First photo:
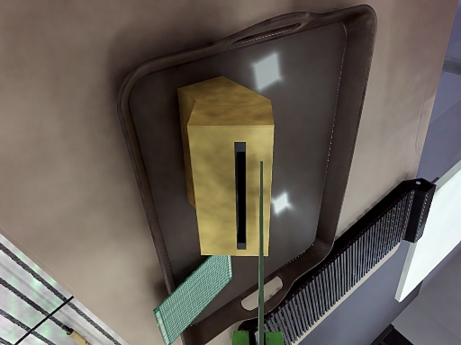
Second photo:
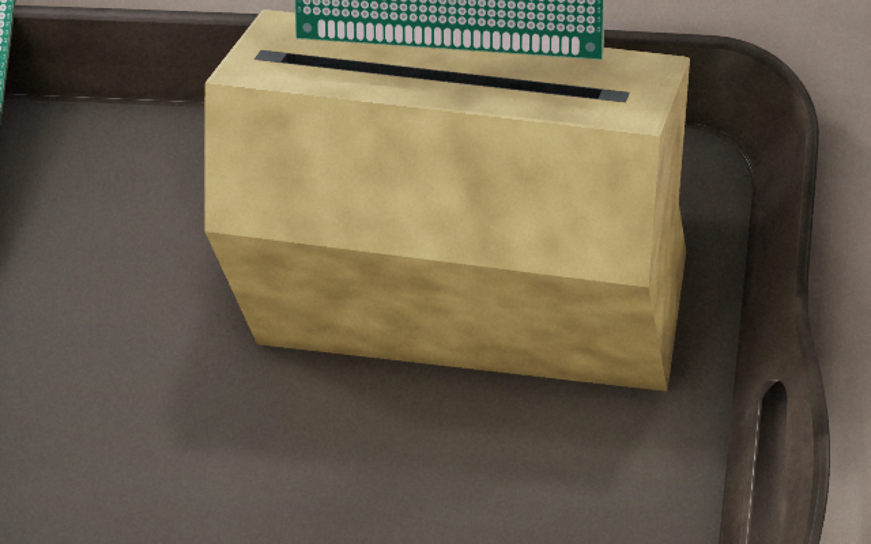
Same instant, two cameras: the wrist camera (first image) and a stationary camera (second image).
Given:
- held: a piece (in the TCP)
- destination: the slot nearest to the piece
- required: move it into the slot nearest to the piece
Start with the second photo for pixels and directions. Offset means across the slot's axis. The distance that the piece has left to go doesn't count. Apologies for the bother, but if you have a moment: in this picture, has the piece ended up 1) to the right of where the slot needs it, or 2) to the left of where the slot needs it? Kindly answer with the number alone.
1
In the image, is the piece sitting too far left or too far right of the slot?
Right
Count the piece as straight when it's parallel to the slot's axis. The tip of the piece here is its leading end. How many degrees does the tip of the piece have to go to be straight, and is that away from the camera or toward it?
1.9°, away from the camera
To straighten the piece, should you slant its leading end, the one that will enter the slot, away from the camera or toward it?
away
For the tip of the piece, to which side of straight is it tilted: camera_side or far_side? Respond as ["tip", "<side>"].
["tip", "camera_side"]
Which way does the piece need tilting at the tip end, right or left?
Left
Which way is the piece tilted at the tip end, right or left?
Right
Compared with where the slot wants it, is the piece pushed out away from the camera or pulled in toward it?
Pulled in
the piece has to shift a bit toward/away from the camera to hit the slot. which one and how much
away, 14.7 mm
